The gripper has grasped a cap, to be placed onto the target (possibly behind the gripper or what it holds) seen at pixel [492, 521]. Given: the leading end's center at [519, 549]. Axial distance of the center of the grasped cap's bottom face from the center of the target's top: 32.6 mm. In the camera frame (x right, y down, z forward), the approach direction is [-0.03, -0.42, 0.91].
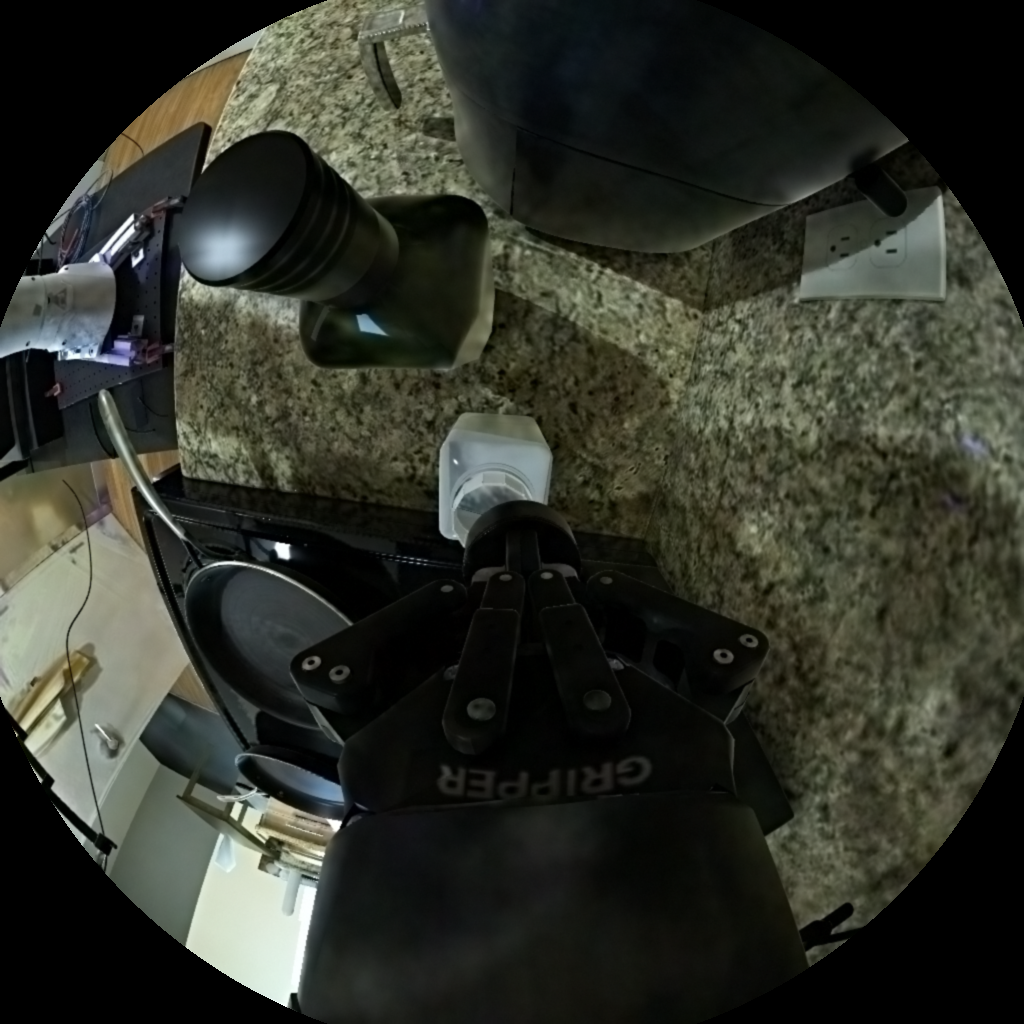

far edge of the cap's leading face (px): [520, 593]
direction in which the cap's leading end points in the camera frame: [-0.05, -0.42, 0.91]
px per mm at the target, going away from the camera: 1.5
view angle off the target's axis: 26.1 degrees
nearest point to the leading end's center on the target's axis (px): [492, 550]
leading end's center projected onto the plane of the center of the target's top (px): [516, 521]
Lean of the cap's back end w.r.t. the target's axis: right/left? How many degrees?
right, 0.9 degrees
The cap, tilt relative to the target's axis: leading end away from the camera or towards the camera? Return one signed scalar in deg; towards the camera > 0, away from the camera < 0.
0.3
